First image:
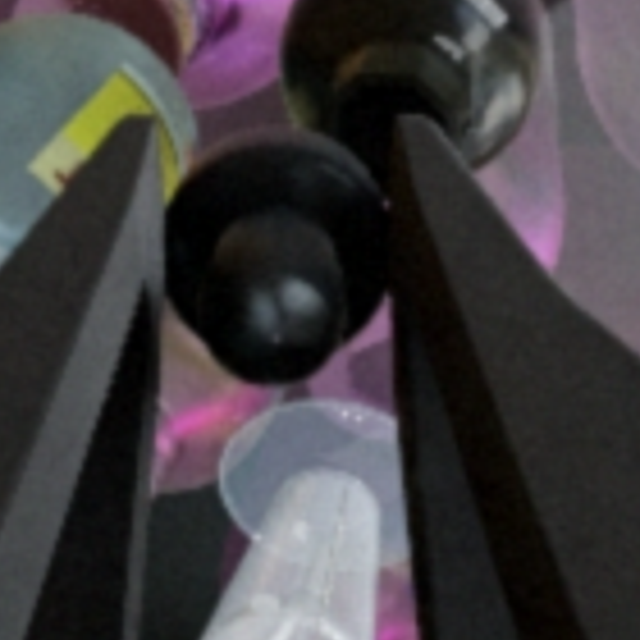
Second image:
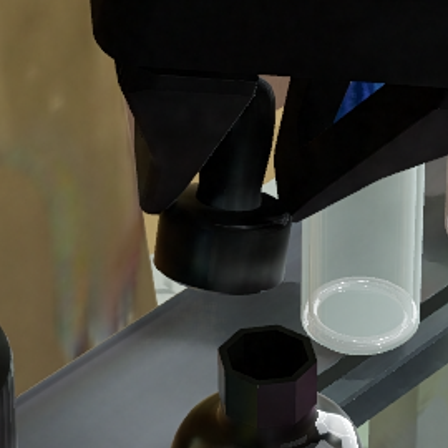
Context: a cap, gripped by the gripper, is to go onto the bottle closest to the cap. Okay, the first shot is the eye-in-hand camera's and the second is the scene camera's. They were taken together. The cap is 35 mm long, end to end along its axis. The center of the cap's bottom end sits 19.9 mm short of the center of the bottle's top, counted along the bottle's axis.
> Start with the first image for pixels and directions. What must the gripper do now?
Tilt the cap's tail end 5.5° left and 16.8° farther from the camera, pivoting on its leading end. Shift the cap 8 mm right and 5 mm closer to the camera. Then guide it straight on.
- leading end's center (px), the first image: (277, 228)
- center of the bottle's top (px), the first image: (387, 138)
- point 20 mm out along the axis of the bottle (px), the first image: (363, 217)
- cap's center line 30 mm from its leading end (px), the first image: (271, 317)
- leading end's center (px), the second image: (217, 273)
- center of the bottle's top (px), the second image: (267, 354)
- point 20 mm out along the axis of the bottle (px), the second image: (267, 260)
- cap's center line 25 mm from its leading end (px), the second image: (237, 131)
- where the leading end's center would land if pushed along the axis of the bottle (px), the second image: (218, 368)
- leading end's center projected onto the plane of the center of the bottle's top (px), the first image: (311, 150)
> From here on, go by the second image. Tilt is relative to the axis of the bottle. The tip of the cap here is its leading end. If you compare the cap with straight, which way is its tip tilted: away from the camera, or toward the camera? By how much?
Toward the camera, 16.0 degrees
